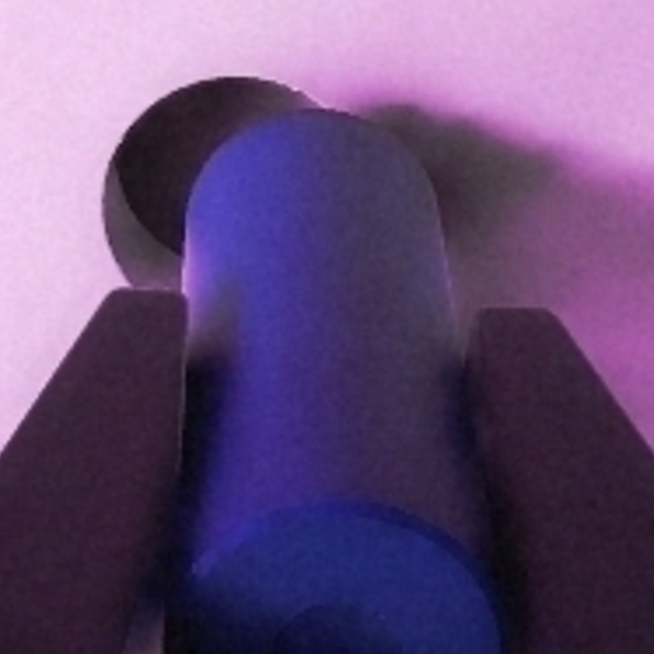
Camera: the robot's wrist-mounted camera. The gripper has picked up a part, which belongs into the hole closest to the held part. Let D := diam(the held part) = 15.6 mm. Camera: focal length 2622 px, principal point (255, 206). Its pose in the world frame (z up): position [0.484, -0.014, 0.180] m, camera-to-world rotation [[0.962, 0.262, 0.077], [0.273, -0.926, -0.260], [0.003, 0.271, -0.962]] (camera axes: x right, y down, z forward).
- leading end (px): (312, 223)
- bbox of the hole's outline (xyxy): [104, 78, 368, 332]
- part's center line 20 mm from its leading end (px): (320, 368)
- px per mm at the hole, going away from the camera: 15.2
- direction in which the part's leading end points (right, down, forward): [0.00, -0.39, 0.92]
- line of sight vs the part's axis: 23.4°
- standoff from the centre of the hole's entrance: 4.5 mm
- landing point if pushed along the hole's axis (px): (310, 203)
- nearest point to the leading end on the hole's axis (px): (236, 227)
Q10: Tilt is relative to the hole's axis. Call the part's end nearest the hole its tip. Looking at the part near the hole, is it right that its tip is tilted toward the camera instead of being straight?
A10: Yes
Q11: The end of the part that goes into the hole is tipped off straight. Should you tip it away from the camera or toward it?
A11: away
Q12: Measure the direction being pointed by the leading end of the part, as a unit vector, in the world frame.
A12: [-0.03, 0.12, -0.99]
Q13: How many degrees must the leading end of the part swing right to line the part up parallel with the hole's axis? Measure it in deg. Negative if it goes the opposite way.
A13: -0.3
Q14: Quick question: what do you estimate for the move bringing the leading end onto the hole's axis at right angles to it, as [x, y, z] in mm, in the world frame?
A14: [-4.4, -1.5, 0.0]
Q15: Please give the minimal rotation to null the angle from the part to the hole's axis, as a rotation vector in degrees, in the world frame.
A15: [-7, -2, 0]
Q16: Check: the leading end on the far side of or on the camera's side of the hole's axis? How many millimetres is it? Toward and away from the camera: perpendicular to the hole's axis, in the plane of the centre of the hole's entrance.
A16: 0.1 mm to the camera's side
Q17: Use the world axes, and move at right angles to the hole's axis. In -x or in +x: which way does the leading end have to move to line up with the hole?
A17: -x
